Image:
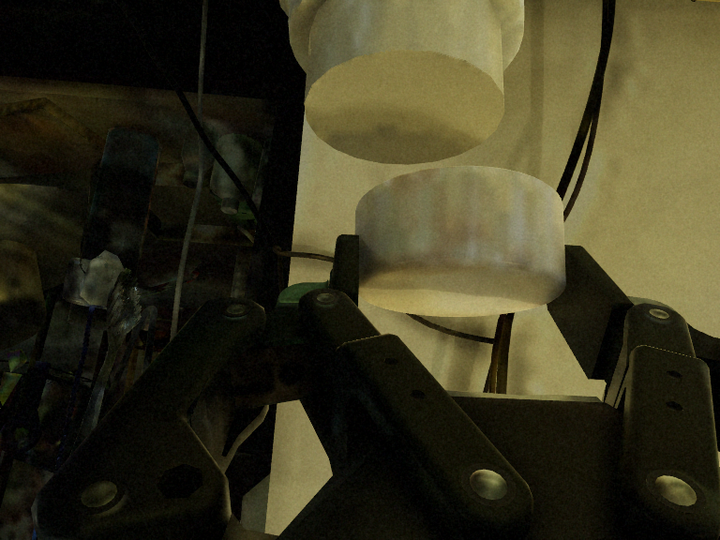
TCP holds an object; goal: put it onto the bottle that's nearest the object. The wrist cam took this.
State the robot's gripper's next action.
Shift the object 1.53 cm left and 2.36 cm toward the camera. Then push it straight on.
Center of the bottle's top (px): (403, 117)
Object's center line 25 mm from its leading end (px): (456, 290)
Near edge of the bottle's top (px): (397, 49)
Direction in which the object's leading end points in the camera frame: [0.04, -0.95, 0.30]
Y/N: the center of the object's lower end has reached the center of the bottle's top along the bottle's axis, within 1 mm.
No
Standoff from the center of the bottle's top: 1.87 cm
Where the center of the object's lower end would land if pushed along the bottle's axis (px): (455, 157)
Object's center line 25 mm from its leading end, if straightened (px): (457, 290)
